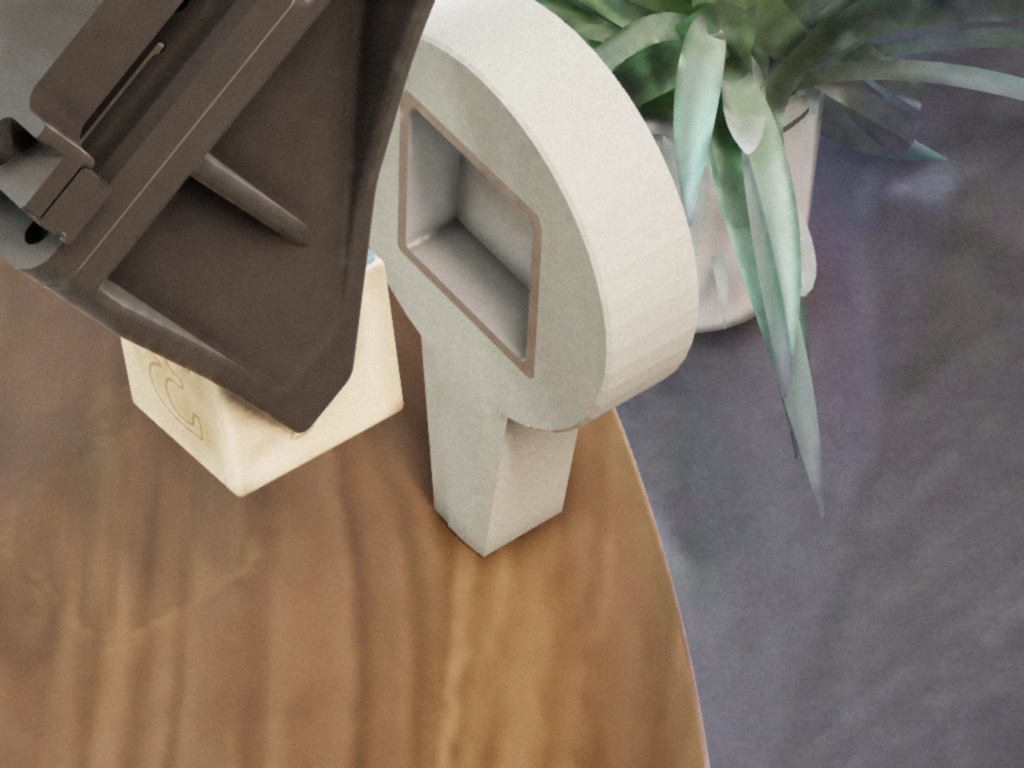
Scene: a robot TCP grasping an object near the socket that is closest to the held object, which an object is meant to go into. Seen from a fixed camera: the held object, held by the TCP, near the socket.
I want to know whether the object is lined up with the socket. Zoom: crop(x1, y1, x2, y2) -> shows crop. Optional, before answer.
crop(70, 0, 640, 570)
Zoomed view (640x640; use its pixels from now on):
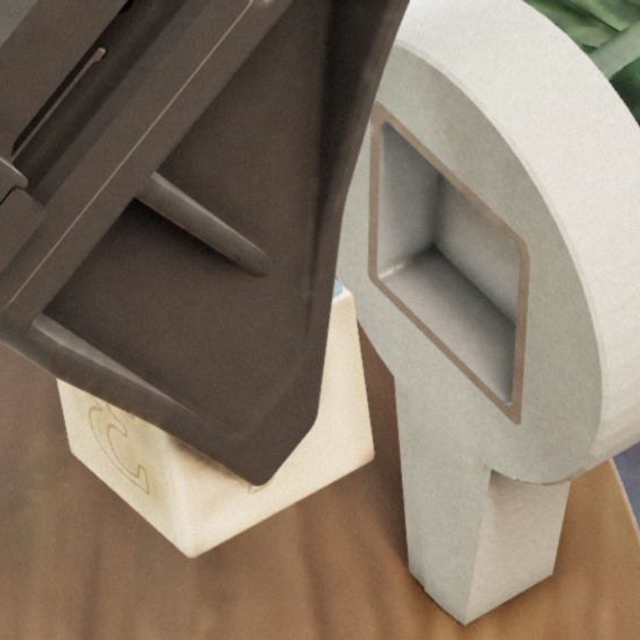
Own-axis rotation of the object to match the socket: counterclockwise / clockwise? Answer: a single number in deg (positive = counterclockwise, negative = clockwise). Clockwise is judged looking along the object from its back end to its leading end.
-10
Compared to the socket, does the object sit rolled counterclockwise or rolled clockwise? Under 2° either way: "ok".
Counterclockwise
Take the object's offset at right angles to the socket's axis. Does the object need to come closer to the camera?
Yes.
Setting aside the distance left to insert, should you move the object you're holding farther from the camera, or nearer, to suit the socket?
Nearer
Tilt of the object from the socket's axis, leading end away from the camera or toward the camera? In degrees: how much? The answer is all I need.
Toward, 1°
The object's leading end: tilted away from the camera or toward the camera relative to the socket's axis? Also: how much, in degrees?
Toward, 1°
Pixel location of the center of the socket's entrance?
[446, 263]
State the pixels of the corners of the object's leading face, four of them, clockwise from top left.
[225, 183], [353, 279], [378, 460], [253, 361]
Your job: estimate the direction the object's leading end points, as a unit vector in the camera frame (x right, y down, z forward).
[0.79, -0.44, 0.43]
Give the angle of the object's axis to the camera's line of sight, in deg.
66°
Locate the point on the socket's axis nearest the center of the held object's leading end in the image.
[315, 333]
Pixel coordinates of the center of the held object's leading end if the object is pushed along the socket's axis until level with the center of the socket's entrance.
[432, 252]
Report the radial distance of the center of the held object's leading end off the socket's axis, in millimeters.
3.0 mm
